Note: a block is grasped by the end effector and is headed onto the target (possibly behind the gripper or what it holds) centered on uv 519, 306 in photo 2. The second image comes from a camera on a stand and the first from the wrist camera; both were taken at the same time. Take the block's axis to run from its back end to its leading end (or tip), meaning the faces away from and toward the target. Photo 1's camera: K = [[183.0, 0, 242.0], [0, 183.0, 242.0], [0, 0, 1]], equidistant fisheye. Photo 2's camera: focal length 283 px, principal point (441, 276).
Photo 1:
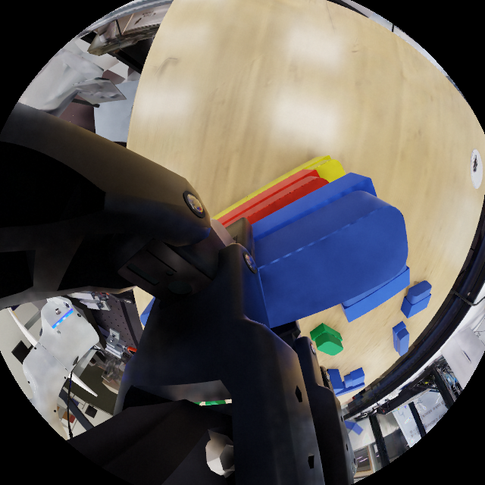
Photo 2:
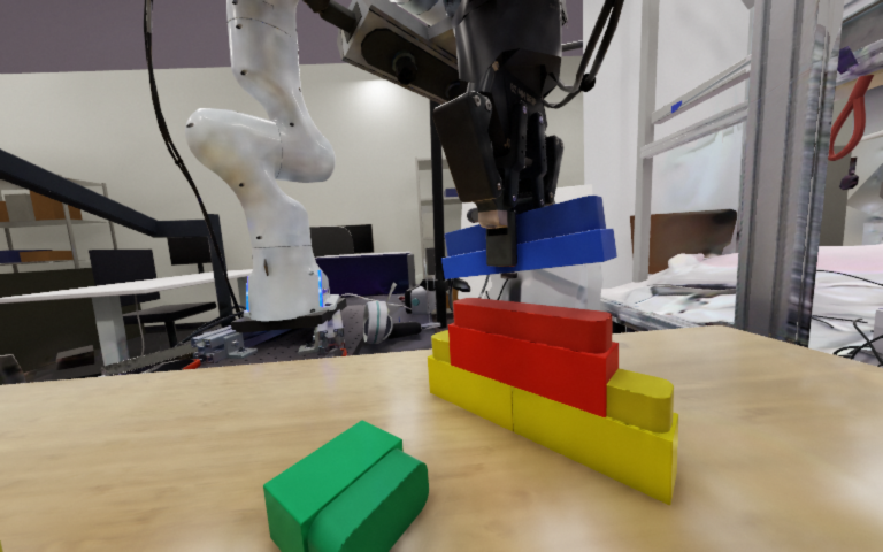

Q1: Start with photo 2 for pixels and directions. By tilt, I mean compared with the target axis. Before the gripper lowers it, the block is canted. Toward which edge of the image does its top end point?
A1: Left
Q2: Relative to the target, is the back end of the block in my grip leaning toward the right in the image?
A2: No
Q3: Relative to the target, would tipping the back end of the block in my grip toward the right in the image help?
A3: Yes
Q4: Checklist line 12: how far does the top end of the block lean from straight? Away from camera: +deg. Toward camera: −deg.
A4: 3°
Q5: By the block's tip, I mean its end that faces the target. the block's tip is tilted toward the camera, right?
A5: yes
